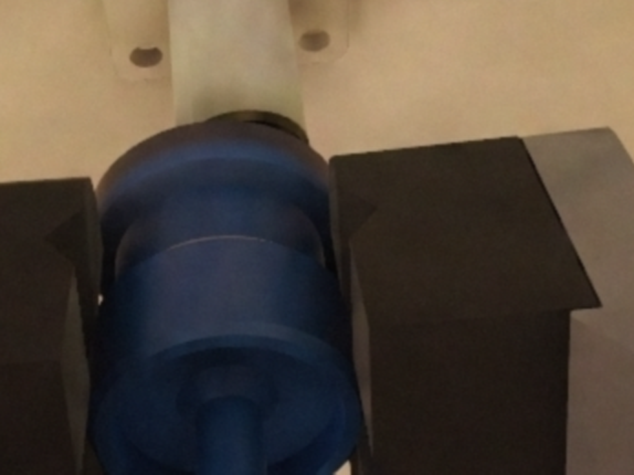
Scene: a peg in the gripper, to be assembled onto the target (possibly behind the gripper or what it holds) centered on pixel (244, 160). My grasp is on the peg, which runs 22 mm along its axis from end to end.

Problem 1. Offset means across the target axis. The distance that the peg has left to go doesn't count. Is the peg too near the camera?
Yes
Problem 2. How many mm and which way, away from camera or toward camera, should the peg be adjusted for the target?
4.0 mm away from the camera.
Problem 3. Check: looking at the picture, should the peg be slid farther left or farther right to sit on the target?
Farther right
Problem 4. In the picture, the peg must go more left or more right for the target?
More right
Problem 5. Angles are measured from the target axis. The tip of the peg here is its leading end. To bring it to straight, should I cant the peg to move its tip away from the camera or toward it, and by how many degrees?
Tip toward the camera, 12.5°
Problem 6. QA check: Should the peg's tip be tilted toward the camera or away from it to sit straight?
The tip should be tilted 12.5° toward the camera.
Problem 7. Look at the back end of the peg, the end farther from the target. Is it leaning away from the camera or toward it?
Toward it
